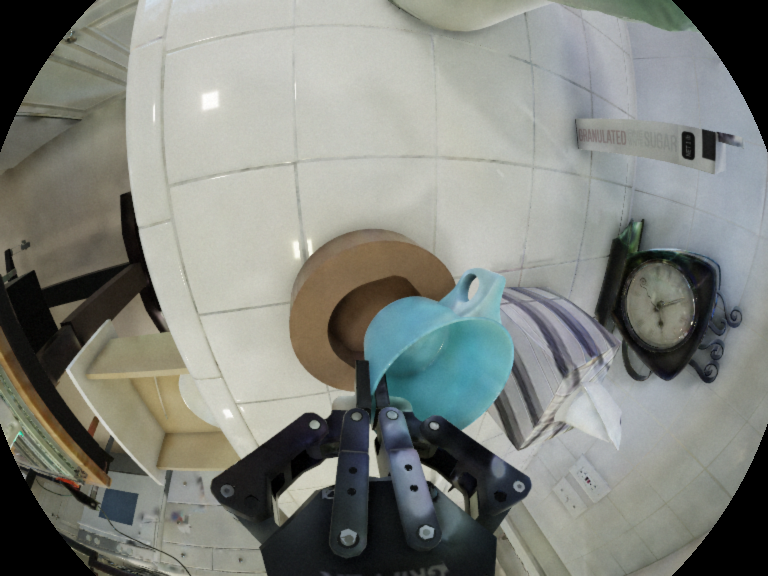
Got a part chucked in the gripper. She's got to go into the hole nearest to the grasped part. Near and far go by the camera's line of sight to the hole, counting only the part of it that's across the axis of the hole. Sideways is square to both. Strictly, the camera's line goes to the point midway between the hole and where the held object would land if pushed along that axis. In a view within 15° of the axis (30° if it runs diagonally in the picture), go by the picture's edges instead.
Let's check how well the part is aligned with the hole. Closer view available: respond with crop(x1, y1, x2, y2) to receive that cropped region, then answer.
crop(240, 170, 510, 440)
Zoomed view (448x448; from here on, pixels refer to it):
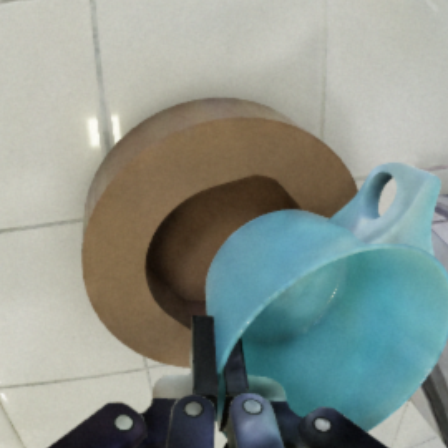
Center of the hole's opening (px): (232, 262)
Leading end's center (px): (275, 276)
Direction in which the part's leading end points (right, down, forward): [-0.33, -0.36, 0.87]
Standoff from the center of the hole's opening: 13.9 mm
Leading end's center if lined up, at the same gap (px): (241, 279)
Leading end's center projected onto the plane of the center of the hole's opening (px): (265, 260)
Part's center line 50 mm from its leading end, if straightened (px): (320, 348)
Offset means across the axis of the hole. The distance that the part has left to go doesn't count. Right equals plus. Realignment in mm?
-14.2 mm
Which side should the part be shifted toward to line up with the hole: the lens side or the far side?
the lens side
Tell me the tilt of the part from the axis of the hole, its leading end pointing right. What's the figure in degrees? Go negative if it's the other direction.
-4
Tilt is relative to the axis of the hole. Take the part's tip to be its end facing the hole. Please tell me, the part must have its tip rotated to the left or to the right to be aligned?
To the right.
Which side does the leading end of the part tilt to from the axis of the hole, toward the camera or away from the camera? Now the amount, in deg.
Away, 1°
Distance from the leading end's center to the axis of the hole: 16.5 mm
